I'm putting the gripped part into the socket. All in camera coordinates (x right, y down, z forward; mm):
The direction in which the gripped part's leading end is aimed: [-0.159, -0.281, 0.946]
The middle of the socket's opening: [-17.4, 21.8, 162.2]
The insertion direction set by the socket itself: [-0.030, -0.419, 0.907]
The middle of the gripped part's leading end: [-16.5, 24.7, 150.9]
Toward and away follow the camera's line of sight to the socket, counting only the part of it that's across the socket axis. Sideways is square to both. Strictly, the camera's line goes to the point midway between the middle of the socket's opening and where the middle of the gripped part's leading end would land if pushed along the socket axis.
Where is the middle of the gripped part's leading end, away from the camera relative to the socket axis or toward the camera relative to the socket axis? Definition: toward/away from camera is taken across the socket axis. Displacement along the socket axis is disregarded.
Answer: toward
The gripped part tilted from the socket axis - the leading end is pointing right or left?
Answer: left
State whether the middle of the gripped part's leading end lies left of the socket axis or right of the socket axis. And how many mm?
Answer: right, 0.3 mm
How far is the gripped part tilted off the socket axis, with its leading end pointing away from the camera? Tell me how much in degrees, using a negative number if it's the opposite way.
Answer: 9
